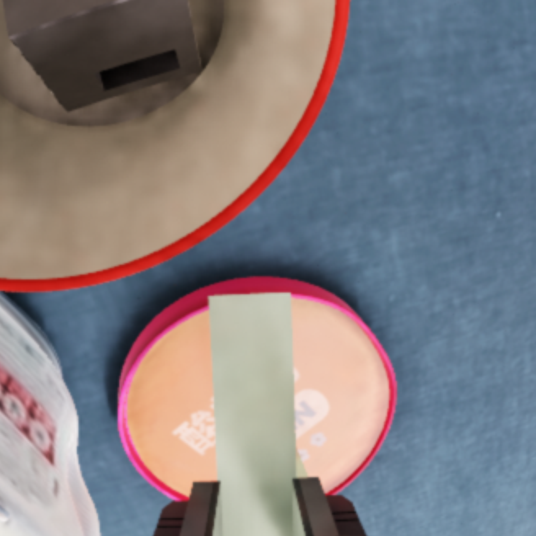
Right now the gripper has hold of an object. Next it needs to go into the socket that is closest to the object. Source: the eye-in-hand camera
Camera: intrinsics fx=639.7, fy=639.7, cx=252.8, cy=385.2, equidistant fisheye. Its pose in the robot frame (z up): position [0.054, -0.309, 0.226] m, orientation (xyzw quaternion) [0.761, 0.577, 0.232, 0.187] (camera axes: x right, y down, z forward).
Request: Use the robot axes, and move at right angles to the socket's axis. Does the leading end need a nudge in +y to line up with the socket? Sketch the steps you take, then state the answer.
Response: Move right ≈ -12.3 mm, along [0.01, 1.00, -0.02]
Move away from the camera ≈ 0.7 mm, along [0.54, -0.02, -0.84]
y: -12.3 × 1.0 + 0.7 × -0.02 = -12.3 mm
=> No
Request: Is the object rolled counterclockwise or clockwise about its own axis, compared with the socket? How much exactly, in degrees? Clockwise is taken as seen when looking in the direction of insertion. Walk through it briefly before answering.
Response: Across its leading end, its midline runs from (210, 295) to (290, 292)
Matched to the socket, that would run from (209, 295) to (290, 292)
So it's rolled about 2° counterclockwise
=> Counterclockwise, 2°
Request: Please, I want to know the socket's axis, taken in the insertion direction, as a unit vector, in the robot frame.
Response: [-0.84, 0.00, -0.54]
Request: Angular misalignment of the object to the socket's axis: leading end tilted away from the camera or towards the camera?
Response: Towards
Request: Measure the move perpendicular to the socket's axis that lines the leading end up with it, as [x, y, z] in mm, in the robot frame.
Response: [0.2, -12.3, -0.4]
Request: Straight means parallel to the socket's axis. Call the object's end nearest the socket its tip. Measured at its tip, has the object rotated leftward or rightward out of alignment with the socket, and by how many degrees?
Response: Rightward, 13°
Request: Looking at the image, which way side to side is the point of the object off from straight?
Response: Right
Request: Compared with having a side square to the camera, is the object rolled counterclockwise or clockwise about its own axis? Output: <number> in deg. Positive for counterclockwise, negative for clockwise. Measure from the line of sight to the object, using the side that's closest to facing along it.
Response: +2
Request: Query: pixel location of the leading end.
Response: (250, 293)
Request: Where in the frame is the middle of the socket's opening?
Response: (138, 70)
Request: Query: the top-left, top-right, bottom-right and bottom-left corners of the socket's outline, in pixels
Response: (94, 73), (175, 49), (180, 68), (104, 91)
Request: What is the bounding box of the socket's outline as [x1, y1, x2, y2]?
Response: [94, 49, 180, 91]
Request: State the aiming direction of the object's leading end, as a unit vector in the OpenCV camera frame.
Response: [-0.04, -0.99, -0.14]
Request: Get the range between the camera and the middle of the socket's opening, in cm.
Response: 17.6 cm
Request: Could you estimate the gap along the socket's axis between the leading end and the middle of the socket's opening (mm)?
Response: 66.2 mm
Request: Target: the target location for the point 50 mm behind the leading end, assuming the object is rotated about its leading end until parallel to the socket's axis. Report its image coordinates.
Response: (304, 491)
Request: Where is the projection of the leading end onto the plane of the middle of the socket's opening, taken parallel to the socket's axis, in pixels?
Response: (183, 56)
